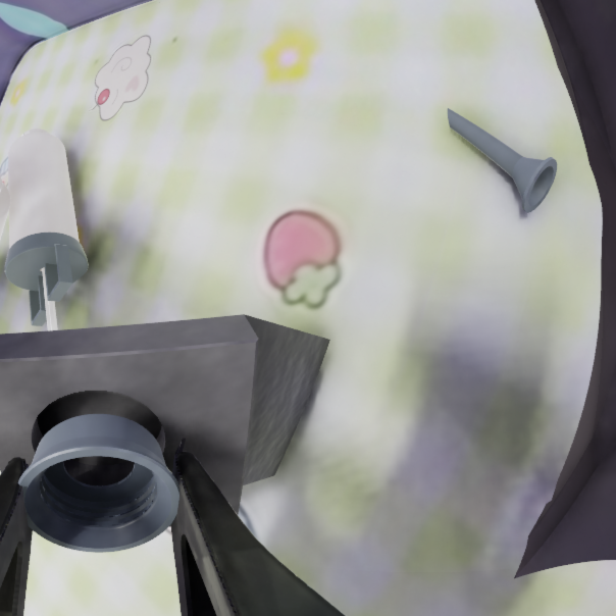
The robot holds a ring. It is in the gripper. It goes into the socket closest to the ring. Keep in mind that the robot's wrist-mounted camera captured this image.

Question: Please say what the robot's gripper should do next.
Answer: It's lined up and straight, so guide it straight in.
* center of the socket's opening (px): (98, 444)
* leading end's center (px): (99, 461)
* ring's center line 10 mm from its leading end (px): (98, 490)
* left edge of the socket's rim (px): (31, 439)
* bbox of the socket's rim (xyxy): [31, 390, 165, 488]
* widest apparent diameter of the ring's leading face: 126 px
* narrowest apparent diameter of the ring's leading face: 90 px
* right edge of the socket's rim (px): (164, 446)
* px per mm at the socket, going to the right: 3.9
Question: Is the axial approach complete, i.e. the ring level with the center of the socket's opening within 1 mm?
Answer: no
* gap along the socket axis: 6 mm
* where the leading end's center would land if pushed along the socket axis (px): (100, 444)
